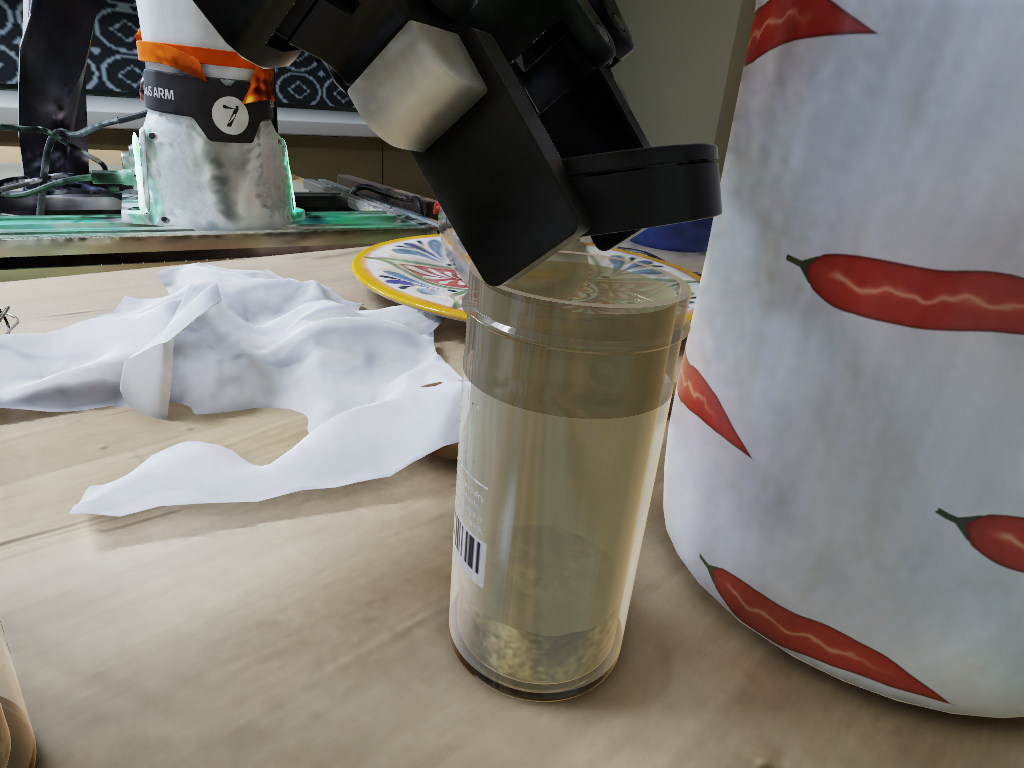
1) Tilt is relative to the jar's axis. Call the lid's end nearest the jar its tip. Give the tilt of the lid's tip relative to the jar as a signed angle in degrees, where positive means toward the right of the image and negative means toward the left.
+13.3°
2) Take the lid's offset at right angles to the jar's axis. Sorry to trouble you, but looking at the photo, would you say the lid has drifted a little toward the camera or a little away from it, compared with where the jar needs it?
away
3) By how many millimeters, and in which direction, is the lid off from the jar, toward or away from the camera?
4 mm away from the camera
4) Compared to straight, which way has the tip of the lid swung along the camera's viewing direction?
Toward the camera
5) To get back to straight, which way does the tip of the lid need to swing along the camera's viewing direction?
Away from the camera
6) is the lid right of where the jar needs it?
yes
